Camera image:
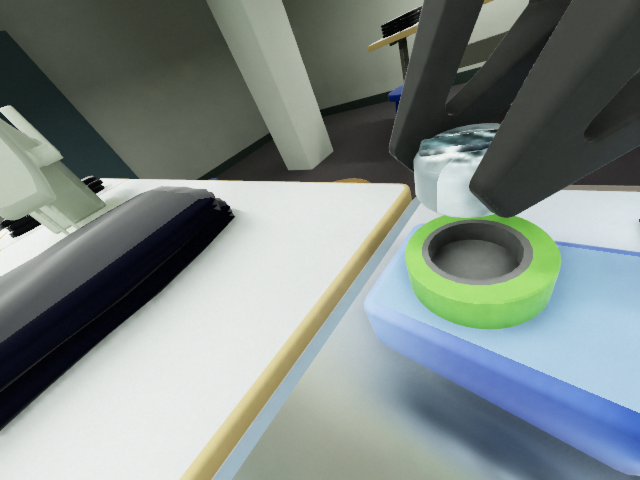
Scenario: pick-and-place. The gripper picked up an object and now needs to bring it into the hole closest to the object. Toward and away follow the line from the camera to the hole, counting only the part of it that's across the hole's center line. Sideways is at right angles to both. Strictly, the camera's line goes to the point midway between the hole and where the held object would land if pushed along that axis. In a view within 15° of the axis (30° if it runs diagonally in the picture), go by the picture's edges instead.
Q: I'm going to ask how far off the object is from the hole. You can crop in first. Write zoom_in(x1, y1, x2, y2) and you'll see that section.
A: zoom_in(370, 90, 630, 350)
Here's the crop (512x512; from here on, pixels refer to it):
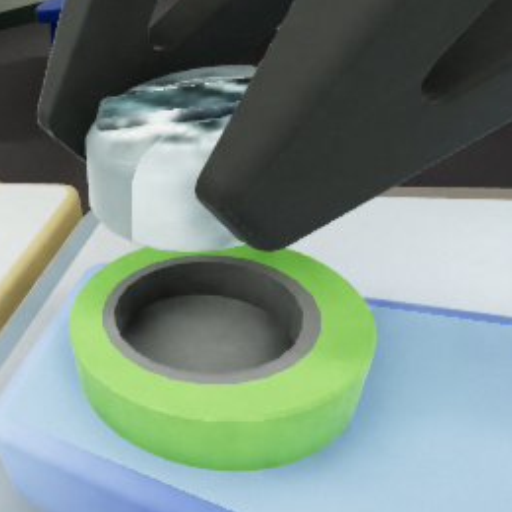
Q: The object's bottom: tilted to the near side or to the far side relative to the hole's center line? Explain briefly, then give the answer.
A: If it were straight, the object would be seen about 58° from end-on
It's seen about 55° from end-on
Its top leans 58 - 55 = 3° to the near side, so its bottom points to the far side
Final answer: Far side
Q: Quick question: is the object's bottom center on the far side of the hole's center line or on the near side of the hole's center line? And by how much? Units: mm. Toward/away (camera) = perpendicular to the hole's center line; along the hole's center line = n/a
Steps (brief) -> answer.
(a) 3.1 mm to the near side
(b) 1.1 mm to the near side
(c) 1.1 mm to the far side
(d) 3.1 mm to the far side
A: Bottom at [189, 192], hole at [200, 311]
Gap along the axis ≈ 21.6 mm
Pushed straight in, it lands at [190, 316]
Its miss has a component of 5.1 px to the near side
Scale that way ≈ 4.7 px/mm
Offset = 5.1 / 4.7 = 1.1 mm
Final answer: b
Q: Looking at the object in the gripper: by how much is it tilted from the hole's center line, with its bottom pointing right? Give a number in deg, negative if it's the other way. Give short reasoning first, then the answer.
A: Bottom at [189, 192]
10 mm back along its center line: [196, 116]
If it were straight, that would be at [189, 115]
The difference has a component of 7.7 px right
At about 10.83 px/mm, that's 7.7 / 10.83 = 0.7 mm
Its top leans asin(0.7 / 10) = 4° that way, so its bottom points left
Final answer: -4
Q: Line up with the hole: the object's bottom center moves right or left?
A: Right
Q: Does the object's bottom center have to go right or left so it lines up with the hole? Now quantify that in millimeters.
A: Right, 1.2 mm
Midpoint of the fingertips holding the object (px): [135, 183]
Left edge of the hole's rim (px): [114, 310]
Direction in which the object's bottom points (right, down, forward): [0.32, 0.69, 0.65]
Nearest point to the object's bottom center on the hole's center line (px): [201, 186]
